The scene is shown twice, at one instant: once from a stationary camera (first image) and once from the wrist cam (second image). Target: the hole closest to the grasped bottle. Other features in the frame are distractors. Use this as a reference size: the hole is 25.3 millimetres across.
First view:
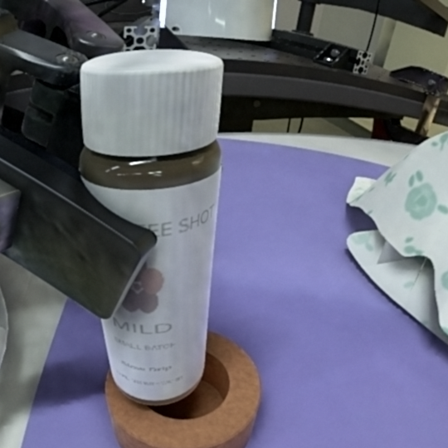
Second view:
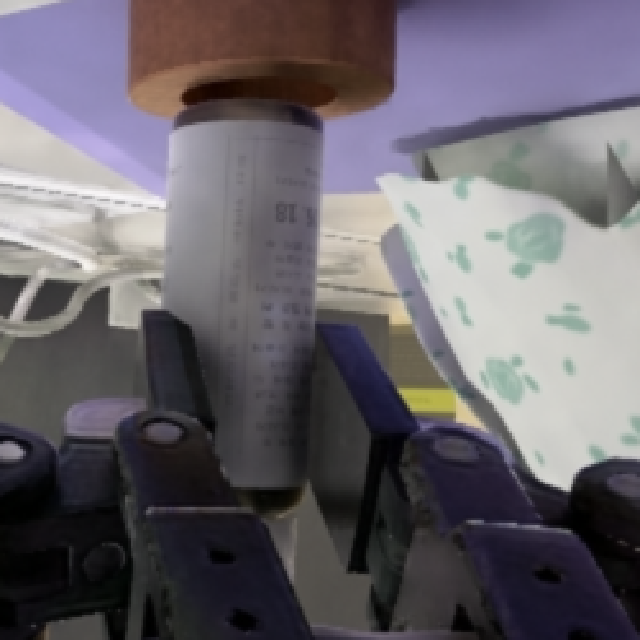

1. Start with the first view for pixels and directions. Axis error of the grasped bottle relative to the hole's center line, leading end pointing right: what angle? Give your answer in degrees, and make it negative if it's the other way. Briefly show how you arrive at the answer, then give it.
Leading end at (158, 371)
50 mm back along its center line: (150, 198)
If it were straight, that would be at (154, 195)
The difference has a component of 3.8 px left
At about 5.56 px/mm, that's 3.8 / 5.56 = 0.7 mm
Its rear end leans asin(0.7 / 50) = 1° that way, so its leading end points right
Answer: 1

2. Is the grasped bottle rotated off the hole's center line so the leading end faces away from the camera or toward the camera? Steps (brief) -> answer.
If it were straight, the grasped bottle would be seen about 40° from end-on
It's seen about 39° from end-on
Its rear end leans 40 - 39 = 1° toward the camera, so its leading end points away from the camera
Answer: away

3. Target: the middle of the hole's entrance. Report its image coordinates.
(183, 380)

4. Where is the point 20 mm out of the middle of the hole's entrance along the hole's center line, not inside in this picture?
(185, 327)

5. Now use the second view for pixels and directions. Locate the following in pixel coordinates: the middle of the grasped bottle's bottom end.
(247, 114)

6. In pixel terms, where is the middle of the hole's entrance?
(257, 97)

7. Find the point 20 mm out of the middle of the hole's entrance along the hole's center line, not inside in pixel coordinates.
(255, 219)

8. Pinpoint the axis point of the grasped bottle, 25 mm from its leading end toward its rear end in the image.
(239, 271)

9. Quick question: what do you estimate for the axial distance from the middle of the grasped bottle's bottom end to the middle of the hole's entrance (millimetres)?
4.2

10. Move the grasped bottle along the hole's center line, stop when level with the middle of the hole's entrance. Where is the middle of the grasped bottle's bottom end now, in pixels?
(248, 87)

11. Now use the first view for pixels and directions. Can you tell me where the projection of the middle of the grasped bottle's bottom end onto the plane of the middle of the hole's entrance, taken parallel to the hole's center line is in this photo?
(158, 381)

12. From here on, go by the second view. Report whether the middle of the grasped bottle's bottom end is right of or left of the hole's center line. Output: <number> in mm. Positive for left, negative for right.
1.6

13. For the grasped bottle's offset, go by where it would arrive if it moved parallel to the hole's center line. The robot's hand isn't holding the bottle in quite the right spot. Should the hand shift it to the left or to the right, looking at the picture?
It should shift it to the right.

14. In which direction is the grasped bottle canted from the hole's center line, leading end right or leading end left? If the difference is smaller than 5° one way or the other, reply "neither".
neither

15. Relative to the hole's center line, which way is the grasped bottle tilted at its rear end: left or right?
left
